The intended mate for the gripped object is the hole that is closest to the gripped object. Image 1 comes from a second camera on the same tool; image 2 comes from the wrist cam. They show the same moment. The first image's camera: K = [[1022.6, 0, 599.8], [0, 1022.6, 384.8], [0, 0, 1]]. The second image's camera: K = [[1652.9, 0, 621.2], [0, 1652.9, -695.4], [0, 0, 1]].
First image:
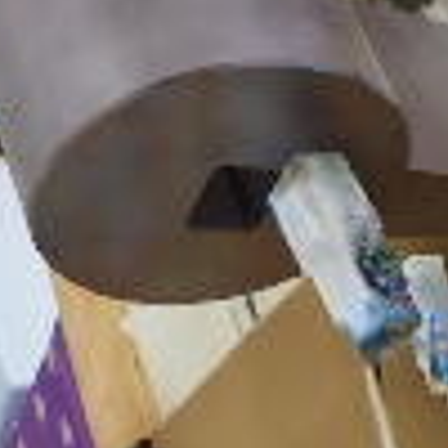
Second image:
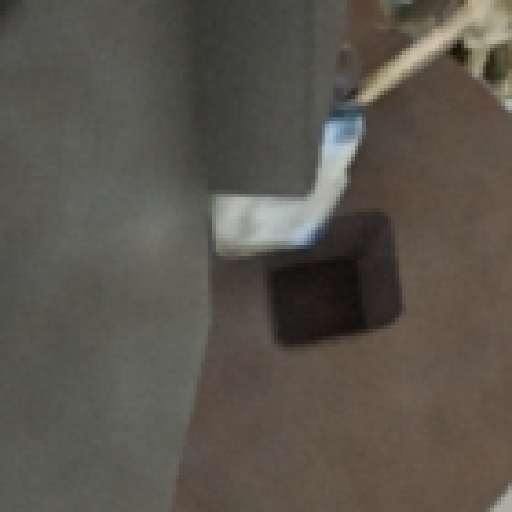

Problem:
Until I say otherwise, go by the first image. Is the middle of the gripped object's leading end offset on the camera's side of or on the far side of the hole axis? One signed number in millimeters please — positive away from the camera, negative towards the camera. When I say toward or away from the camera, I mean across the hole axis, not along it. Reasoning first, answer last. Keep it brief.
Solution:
The first image: leading end at [303, 177], hole at [236, 200]
The second image: leading end at [265, 208], hole at [333, 276]
Let g be the gap along the axis, d the offset away from the first image's camera, and s the offset to the right in the first image
s ≈ 10.0 mm
In the first image it looks -0.1 mm out along the axis: 0.82 g + 0.57 d - 0.02 s = -0.1
In the second image it looks 0.5 mm out along the axis: 0.3 g + 0.95 d + 0.11 s = 0.5
Solving: g = 0.7 mm, d = -0.9 mm
Final answer: -0.9

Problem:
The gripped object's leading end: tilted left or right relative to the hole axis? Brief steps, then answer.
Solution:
Leading end at [303, 177]
30 mm back along its center line: [398, 343]
If it were straight, that would be at [378, 348]
The difference has a component of 21.3 px right
At about 7.36 px/mm, that's 21.3 / 7.36 = 2.9 mm
Its tail end leans asin(2.9 / 30) = 6° that way, so its leading end points left
Final answer: left

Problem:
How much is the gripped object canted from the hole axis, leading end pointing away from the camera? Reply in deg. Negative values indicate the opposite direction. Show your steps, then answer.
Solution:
If it were straight, the gripped object would be seen about 55° from end-on
It's seen about 57° from end-on
Its tail end leans 57 - 55 = 2° away from the camera, so its leading end points towards the camera
Final answer: -2

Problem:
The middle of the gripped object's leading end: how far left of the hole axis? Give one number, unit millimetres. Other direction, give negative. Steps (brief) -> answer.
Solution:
Leading end at [303, 177], hole at [236, 200]
Gap along the axis ≈ 0.6 mm
Pushed straight in, it lands at [301, 173]
Its miss has a component of 70.2 px right
Scale that way ≈ 7.05 px/mm
Offset = 70.2 / 7.05 = 10.0 mm
Final answer: -10.0
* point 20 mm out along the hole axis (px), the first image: [282, 313]
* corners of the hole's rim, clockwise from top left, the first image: [215, 164], [292, 170], [255, 231], [181, 229]
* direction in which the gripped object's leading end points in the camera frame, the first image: [-0.51, -0.82, 0.26]
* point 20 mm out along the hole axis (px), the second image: [373, 219]
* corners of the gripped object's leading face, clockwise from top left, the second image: [206, 175], [312, 156], [325, 241], [216, 264]
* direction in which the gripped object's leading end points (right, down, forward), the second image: [-0.27, 0.74, 0.61]
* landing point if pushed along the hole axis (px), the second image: [264, 210]
